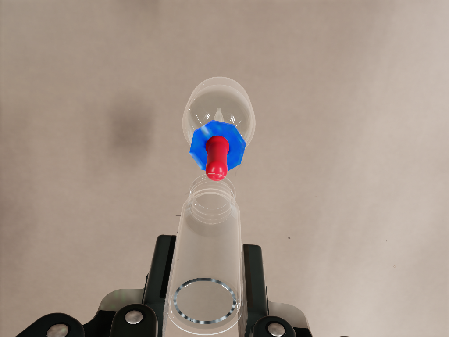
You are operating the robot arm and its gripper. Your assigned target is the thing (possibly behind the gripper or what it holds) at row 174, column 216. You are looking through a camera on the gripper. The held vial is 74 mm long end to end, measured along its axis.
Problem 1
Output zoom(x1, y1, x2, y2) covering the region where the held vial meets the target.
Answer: zoom(160, 120, 280, 240)
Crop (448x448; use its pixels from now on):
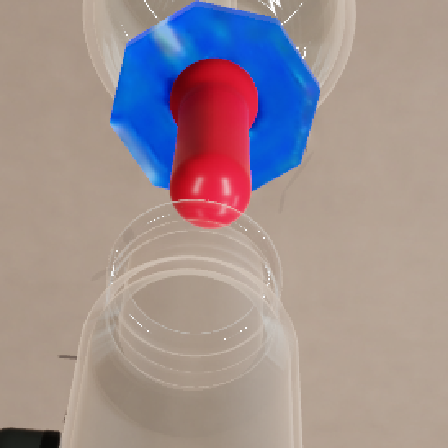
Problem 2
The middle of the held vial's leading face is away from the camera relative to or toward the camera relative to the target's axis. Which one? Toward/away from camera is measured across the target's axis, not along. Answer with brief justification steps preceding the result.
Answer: Leading end at (194, 272), target at (209, 203)
Gap along the axis ≈ 27.9 mm
Pushed straight on, it lands at (199, 185)
Its miss has a component of 17.3 px toward the camera
Scale that way ≈ 5.98 px/mm
Offset = 17.3 / 5.98 = 2.9 mm
Answer: toward
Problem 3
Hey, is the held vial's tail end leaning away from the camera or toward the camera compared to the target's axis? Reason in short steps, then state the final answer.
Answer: If it were straight, the held vial would be seen about 28° from end-on
It's seen about 32° from end-on
Its tail end leans 32 - 28 = 4° away from the camera, so its leading end points toward the camera
Answer: away
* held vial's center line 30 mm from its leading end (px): (185, 409)
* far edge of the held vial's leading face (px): (191, 345)
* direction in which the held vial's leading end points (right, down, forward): [0.01, -0.47, 0.88]
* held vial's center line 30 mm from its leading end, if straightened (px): (187, 396)
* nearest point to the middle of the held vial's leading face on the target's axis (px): (205, 292)
